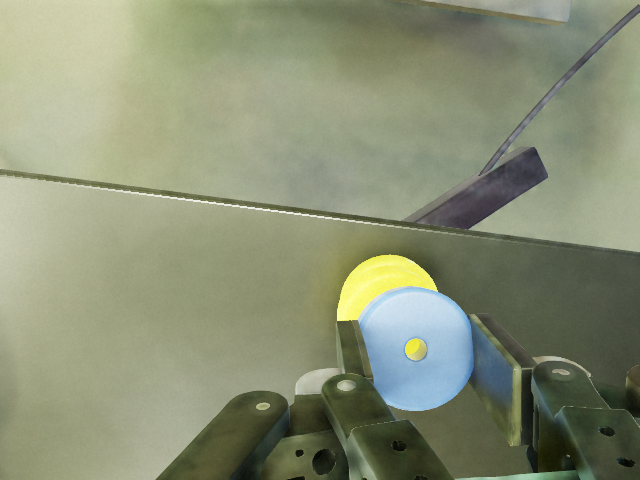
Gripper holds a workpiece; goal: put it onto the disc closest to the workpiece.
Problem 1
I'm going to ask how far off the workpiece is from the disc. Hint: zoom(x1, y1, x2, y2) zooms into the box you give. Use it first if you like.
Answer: zoom(300, 220, 520, 440)
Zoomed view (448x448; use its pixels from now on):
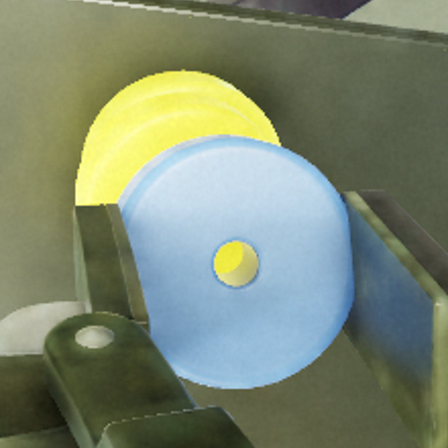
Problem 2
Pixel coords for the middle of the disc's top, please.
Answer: (188, 209)
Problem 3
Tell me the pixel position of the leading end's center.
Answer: (222, 252)
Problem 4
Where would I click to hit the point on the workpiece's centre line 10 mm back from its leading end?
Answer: (235, 263)
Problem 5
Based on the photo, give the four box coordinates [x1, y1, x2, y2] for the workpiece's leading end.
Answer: [104, 134, 338, 371]
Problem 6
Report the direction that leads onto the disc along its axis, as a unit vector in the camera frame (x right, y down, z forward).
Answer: [-0.12, -0.20, 0.97]
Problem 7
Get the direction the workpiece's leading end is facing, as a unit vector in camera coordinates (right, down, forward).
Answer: [-0.04, 0.03, 1.00]
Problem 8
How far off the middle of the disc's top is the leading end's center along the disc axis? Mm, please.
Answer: 19.2 mm
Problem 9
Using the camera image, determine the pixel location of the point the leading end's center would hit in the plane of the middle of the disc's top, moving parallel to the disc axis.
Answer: (191, 208)
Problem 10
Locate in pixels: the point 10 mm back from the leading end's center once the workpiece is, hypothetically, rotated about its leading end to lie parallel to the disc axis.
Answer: (241, 278)
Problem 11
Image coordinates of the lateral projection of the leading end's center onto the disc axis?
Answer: (219, 252)
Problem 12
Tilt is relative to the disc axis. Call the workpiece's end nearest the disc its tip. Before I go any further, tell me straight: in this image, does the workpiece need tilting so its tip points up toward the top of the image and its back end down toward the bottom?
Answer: Yes
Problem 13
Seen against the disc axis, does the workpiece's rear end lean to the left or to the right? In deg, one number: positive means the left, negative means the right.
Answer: 5
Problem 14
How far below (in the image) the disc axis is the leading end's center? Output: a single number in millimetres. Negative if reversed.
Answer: -0.1
